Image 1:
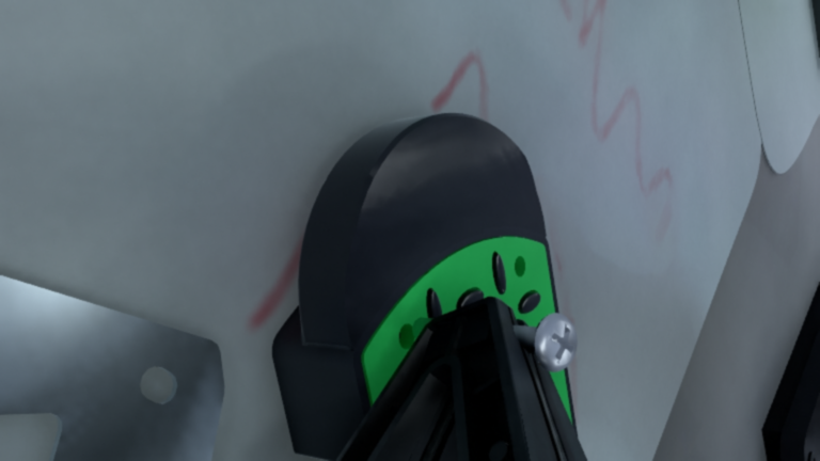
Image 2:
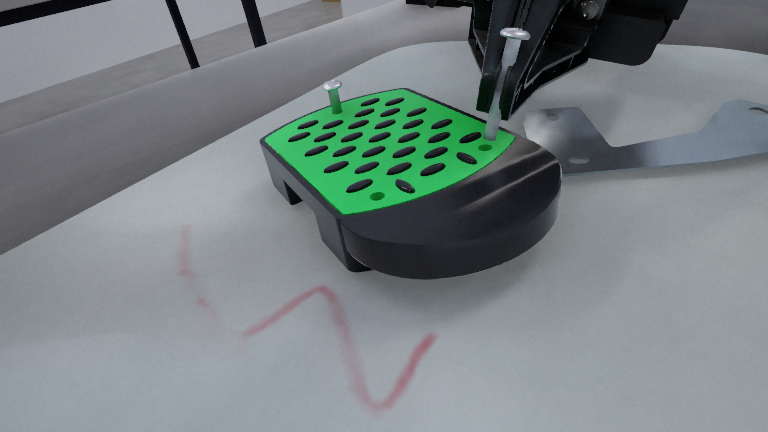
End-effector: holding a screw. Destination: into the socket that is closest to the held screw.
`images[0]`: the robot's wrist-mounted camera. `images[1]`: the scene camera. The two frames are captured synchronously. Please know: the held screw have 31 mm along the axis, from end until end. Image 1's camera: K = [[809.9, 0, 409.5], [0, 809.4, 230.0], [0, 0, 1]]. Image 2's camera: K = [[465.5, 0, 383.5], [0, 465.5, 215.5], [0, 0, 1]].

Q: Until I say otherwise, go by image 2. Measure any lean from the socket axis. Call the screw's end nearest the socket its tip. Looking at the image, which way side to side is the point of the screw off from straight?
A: Left
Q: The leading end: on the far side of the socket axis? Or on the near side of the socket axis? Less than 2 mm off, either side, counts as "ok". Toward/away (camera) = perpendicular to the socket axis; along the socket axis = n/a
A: ok
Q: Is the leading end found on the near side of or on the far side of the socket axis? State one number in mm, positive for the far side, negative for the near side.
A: -1
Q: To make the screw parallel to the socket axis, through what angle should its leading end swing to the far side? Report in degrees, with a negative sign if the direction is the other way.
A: 5
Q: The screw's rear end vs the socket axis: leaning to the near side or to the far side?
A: far side
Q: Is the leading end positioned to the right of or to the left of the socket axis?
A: right
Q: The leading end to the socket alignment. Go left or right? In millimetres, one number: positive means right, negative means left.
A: -1
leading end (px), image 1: [421, 328]
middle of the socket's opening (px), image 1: [407, 336]
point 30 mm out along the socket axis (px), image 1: [569, 349]
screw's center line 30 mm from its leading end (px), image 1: [558, 342]
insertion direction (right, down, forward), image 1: [-0.78, 0.02, 0.62]
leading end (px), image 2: [489, 138]
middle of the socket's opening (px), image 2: [485, 147]
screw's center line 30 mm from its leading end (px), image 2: [515, 32]
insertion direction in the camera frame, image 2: [0.14, 0.81, 0.57]
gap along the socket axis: 4 mm
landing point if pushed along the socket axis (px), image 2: [489, 149]
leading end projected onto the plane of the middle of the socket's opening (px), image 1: [404, 327]
